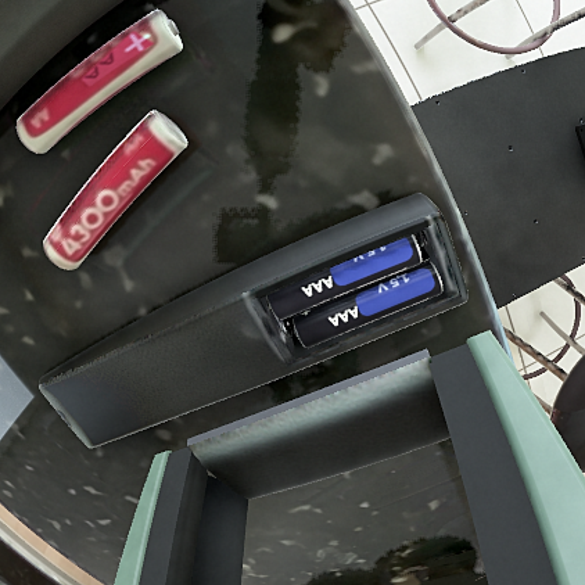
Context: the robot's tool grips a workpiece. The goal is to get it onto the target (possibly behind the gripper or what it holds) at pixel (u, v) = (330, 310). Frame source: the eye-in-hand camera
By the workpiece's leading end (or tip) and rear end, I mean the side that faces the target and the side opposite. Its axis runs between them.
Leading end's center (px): [322, 436]
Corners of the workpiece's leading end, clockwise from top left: [187, 438], [426, 348], [459, 427], [251, 493]
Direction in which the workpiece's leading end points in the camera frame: [-0.05, -0.64, 0.77]
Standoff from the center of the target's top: 3.6 cm
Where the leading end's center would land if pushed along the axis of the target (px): [315, 352]
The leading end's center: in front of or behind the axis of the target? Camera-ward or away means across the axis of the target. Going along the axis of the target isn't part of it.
Behind
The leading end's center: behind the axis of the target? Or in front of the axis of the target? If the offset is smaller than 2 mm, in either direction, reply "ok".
Behind
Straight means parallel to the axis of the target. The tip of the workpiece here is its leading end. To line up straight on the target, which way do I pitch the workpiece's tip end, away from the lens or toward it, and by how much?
Away from the lens, 10°
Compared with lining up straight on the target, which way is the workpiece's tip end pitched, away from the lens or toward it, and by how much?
Toward the lens, 10°
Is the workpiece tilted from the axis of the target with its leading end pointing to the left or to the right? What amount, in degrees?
3° right
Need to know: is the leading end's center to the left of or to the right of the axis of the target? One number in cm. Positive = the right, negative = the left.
-0.5
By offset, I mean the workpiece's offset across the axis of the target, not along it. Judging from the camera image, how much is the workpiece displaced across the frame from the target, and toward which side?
5 mm toward the left
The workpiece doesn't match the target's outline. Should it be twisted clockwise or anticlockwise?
clockwise
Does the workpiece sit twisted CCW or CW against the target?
It sits twisted 4° CCW.
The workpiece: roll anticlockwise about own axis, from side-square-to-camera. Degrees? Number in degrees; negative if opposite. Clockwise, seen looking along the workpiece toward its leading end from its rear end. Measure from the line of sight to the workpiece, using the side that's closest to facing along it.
27
